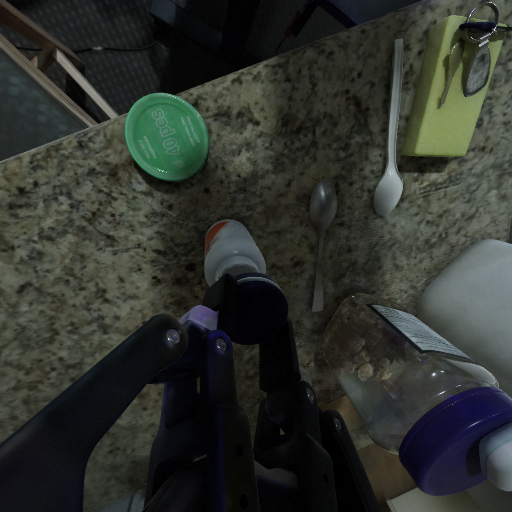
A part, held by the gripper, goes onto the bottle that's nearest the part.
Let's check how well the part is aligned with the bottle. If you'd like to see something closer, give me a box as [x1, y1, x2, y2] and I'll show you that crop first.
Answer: [180, 210, 320, 350]
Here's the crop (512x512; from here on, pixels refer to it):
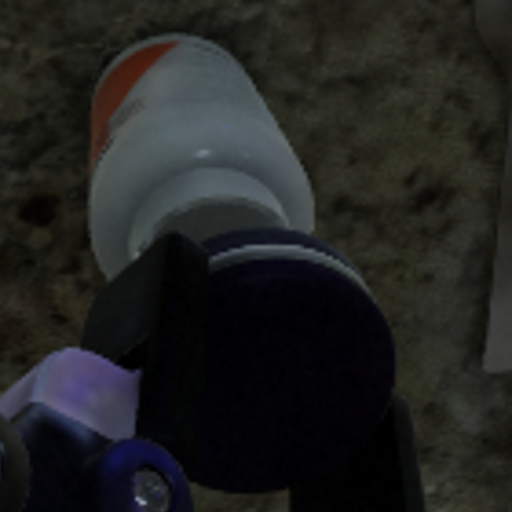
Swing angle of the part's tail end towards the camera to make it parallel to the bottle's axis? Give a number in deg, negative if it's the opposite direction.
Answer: 0
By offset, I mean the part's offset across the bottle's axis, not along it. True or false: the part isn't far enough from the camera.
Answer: True
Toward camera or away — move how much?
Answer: 7 mm away from the camera.
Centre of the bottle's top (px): (218, 272)
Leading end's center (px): (253, 337)
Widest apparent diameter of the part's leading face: 250 px
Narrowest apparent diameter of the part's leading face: 207 px
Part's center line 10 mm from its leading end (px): (265, 374)
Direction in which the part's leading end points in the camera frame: [-0.20, -0.38, 0.91]
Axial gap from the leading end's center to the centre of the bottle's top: 34 mm
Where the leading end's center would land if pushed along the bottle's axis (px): (223, 240)
